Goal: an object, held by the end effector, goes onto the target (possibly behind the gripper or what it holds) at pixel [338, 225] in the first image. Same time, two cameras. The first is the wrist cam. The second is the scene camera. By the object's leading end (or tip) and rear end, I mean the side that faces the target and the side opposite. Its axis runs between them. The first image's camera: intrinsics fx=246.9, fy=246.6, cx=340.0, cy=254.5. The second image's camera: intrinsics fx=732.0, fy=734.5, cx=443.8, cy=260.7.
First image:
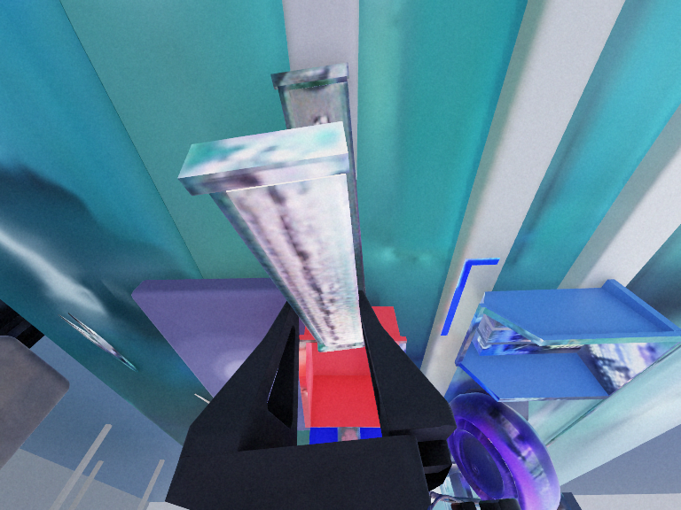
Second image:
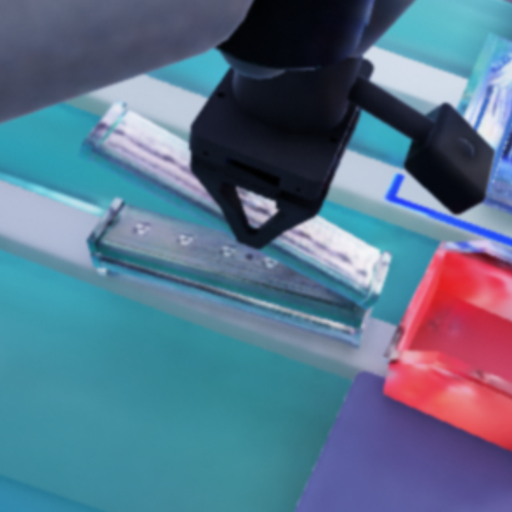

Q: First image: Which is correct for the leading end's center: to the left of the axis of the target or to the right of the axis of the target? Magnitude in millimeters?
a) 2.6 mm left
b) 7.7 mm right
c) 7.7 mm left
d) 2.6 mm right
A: c
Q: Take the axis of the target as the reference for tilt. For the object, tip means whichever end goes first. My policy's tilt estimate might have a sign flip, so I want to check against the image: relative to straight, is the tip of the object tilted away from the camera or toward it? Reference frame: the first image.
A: The tip is tilted toward the camera.
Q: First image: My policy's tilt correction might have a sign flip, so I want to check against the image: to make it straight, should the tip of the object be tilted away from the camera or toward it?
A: The tip should be tilted away from the camera.
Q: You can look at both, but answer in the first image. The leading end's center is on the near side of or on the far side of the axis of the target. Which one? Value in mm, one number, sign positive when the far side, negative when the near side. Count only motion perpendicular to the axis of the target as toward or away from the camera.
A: +9.5
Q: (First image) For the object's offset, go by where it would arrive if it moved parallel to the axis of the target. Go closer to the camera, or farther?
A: Closer.
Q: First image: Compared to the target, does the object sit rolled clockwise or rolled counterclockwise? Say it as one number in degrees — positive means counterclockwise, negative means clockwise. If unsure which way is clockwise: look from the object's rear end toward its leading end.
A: 0
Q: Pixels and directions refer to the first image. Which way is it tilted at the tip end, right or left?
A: left
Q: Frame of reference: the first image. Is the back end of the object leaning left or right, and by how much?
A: Right, 6°
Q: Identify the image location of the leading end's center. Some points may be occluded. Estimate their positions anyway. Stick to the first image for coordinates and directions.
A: (323, 288)
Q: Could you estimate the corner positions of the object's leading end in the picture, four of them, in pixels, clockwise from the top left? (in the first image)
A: (191, 144), (342, 121), (362, 330), (318, 336)
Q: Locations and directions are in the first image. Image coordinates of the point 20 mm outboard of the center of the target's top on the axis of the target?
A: (338, 240)
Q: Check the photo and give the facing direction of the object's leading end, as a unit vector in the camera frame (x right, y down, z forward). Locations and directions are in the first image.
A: [-0.09, -0.83, 0.55]
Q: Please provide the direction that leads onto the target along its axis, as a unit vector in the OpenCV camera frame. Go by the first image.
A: [-0.01, -0.59, 0.80]
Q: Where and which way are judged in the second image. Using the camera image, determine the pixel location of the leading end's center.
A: (244, 215)
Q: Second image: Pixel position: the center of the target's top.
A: (238, 255)
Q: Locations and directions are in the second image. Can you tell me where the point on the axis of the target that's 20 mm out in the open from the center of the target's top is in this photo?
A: (238, 237)
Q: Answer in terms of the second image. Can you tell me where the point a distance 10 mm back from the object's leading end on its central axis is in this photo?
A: (250, 206)
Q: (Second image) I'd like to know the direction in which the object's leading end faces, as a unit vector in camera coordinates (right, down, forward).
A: [-0.53, 0.50, 0.69]
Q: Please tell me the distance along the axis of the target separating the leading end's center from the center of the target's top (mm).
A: 55.6 mm
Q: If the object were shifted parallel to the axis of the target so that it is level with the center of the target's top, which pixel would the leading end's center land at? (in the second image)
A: (245, 269)
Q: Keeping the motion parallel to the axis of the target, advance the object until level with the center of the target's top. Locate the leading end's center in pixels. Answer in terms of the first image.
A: (327, 236)
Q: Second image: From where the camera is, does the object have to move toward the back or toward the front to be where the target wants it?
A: back
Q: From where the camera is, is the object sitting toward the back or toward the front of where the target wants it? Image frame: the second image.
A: front
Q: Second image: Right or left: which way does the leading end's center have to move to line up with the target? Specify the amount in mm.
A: left, 4.0 mm
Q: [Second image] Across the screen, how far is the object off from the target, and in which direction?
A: 4.0 mm to the right
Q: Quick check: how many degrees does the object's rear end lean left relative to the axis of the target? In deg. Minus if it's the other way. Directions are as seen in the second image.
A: -20
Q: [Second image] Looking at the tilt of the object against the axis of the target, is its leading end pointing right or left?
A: left
